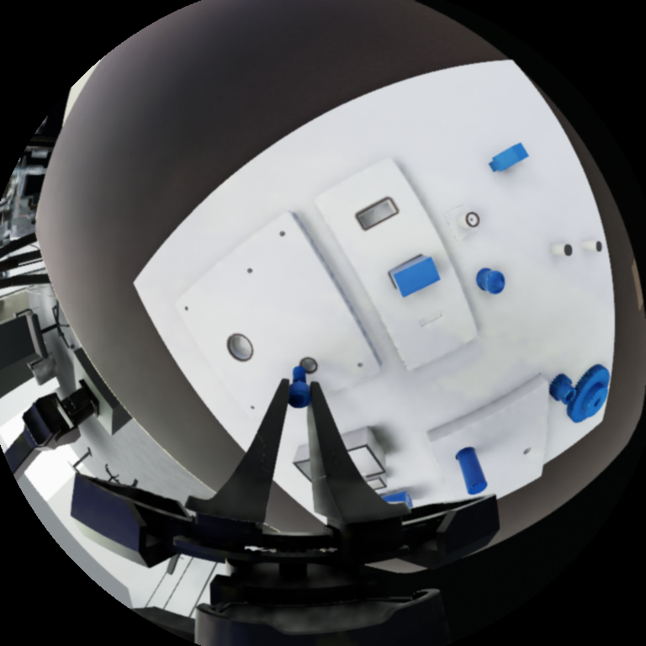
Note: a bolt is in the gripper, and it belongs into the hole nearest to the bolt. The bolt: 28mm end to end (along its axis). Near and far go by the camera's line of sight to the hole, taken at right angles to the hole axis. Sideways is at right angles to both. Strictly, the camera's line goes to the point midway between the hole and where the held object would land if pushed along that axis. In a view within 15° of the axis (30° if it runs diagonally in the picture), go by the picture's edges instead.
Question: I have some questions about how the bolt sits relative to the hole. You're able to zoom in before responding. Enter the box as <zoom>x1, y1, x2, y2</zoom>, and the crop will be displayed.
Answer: <zoom>230, 330, 330, 430</zoom>
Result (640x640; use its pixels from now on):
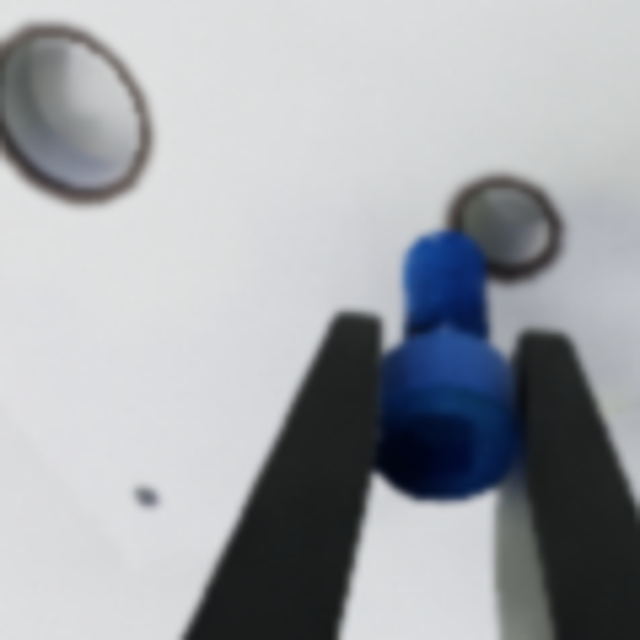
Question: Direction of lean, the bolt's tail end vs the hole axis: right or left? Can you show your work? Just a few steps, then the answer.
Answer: Leading end at [444, 262]
20 mm back along its center line: [444, 386]
If it were straight, that would be at [382, 375]
The difference has a component of 60.4 px right
At about 11.88 px/mm, that's 60.4 / 11.88 = 5.1 mm
Its tail end leans asin(5.1 / 20) = 15° that way, so its leading end points left
So: Right
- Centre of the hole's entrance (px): [503, 230]
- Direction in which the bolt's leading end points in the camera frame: [-0.09, -0.35, 0.93]
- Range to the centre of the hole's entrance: 15.2 cm
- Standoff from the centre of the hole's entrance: 7.7 mm
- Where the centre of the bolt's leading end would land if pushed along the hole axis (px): [465, 225]
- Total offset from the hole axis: 3.9 mm
